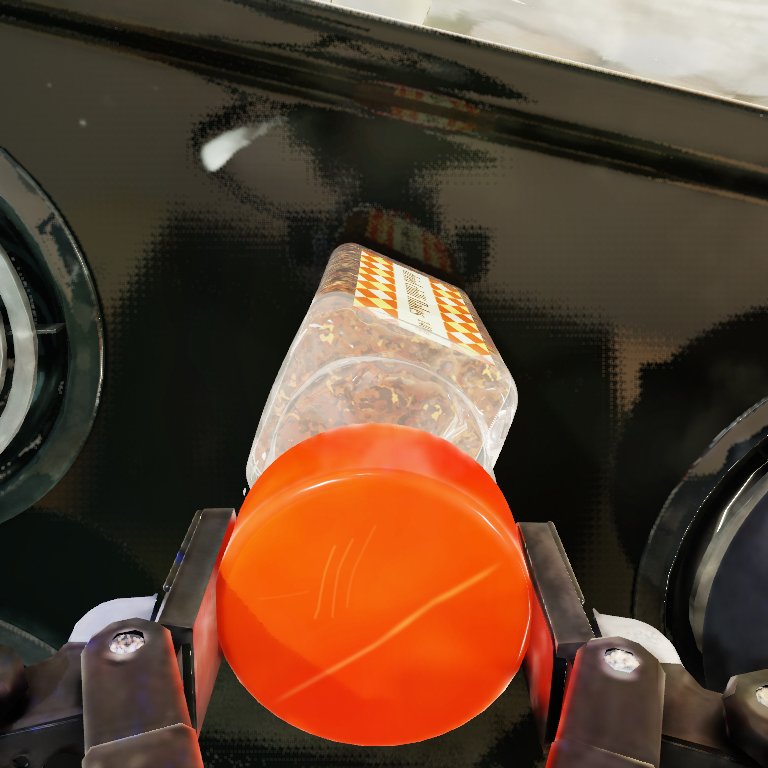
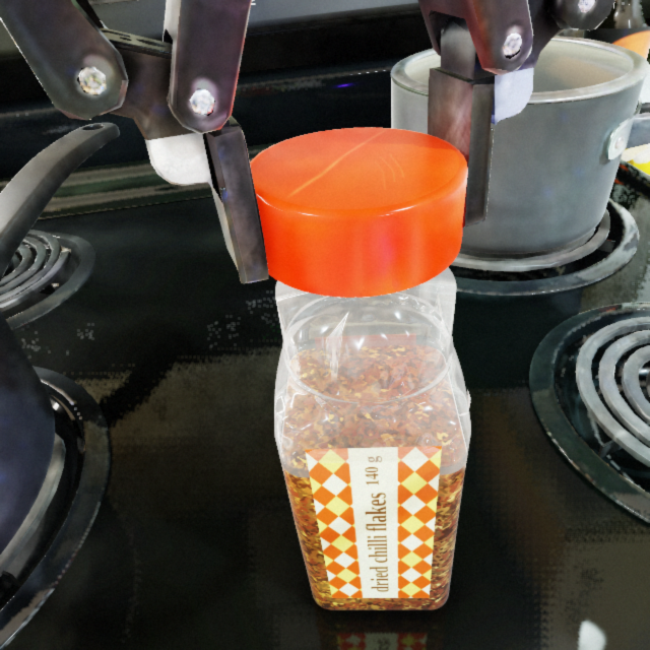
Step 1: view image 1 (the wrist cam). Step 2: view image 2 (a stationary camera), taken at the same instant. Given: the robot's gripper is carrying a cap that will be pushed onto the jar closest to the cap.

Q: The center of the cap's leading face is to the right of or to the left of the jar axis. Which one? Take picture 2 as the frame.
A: left
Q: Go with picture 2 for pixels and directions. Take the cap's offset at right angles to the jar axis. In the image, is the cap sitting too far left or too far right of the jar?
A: Left
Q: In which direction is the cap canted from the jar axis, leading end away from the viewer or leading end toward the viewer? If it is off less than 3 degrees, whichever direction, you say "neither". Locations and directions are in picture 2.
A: neither
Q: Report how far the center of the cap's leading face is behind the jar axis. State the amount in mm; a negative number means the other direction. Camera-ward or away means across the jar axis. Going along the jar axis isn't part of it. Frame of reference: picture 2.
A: +5
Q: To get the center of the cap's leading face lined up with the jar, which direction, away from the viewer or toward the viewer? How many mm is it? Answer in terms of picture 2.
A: toward, 5 mm
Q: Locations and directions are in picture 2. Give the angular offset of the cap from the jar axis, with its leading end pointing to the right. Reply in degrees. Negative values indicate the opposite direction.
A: -1
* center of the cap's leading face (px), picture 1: (375, 554)
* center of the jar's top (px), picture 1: (378, 505)
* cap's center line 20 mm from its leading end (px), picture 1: (372, 614)
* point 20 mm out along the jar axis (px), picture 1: (376, 556)
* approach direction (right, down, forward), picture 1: [0.01, -0.32, 0.95]
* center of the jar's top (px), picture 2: (364, 282)
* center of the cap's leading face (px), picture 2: (356, 239)
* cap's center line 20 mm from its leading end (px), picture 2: (354, 169)
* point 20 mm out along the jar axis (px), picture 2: (362, 217)
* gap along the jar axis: 11 mm
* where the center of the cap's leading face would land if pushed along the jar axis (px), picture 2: (358, 273)
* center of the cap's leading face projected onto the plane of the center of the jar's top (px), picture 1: (376, 526)
